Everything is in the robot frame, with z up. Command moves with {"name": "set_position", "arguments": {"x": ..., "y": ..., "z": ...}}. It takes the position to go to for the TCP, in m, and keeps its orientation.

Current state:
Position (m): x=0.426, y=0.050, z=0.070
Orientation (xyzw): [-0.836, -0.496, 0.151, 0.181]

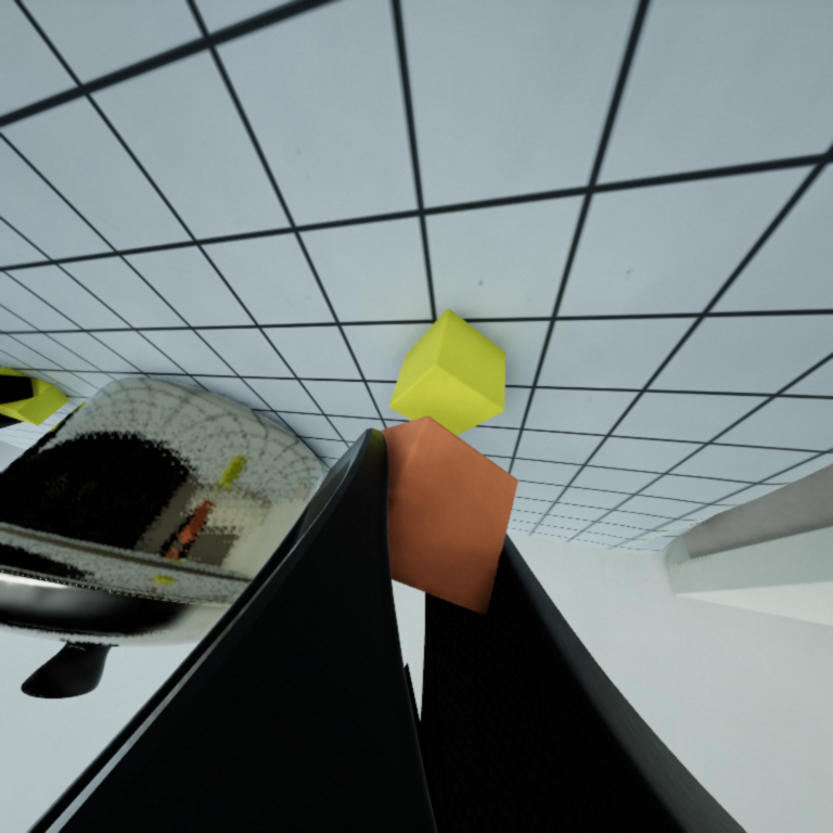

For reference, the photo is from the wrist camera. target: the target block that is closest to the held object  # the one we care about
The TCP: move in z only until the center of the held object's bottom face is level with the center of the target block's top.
{"name": "set_position", "arguments": {"x": 0.426, "y": 0.050, "z": 0.044}}
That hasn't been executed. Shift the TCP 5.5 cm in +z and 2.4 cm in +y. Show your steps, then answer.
Now at x=0.426, y=0.050, z=0.070
Move by x=0.000, y=0.024, z=0.055
x: 0.426 + 0.000 = 0.426
y: 0.050 + 0.024 = 0.074
z: 0.070 + 0.055 = 0.125
=> {"name": "set_position", "arguments": {"x": 0.426, "y": 0.074, "z": 0.125}}
